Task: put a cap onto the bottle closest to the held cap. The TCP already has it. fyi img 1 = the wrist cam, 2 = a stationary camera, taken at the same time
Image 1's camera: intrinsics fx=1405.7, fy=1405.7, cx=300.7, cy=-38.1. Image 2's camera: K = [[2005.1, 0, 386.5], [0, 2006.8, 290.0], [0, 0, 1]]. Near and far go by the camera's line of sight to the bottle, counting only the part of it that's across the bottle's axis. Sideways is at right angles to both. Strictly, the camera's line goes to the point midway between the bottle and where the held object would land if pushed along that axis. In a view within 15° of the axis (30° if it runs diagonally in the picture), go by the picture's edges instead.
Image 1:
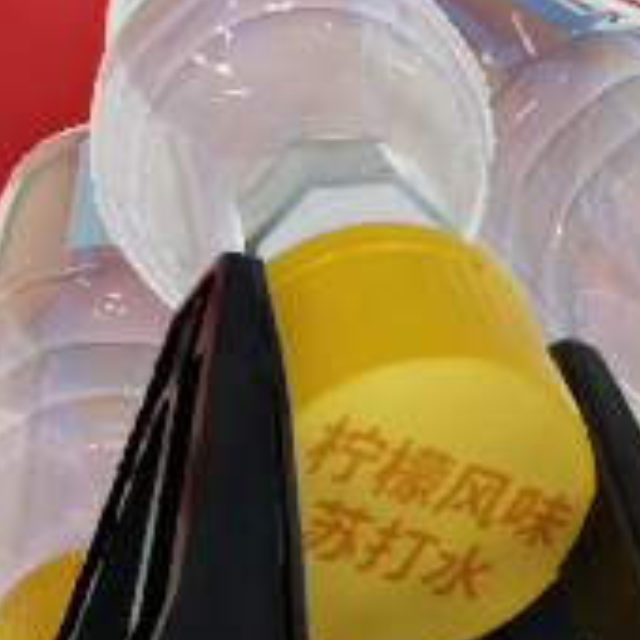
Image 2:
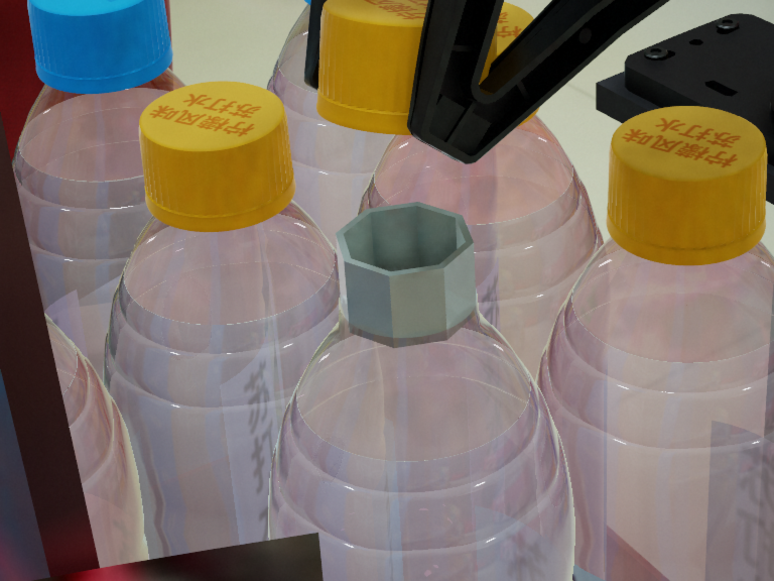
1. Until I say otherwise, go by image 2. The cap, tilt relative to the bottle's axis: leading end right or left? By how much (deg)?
5 degrees left

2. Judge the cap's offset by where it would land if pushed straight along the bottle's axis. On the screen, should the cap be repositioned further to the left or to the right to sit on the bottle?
It should be repositioned further to the left.
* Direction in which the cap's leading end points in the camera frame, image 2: [-0.03, 0.94, 0.34]
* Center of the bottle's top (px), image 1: [355, 280]
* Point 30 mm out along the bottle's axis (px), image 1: [406, 396]
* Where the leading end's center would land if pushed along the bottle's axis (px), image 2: [413, 246]
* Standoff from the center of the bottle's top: 28 mm
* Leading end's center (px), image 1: [365, 371]
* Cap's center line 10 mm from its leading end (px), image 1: [392, 445]
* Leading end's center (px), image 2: [406, 110]

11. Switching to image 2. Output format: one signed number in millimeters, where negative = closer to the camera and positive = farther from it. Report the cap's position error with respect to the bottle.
-3

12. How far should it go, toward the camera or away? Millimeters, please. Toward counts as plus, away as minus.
-3 mm
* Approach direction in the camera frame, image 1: [-0.12, -0.12, 0.99]
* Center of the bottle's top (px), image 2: [403, 237]

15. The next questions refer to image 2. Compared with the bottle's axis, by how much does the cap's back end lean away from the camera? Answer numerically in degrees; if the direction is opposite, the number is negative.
13

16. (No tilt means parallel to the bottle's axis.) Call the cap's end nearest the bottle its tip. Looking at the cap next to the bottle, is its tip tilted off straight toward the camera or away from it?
Its tip is tilted off toward the camera.
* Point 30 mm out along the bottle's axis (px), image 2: [395, 92]
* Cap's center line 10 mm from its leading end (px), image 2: [408, 54]
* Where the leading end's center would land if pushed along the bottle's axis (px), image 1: [324, 267]

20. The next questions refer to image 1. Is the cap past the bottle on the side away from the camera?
No

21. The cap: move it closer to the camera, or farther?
Farther
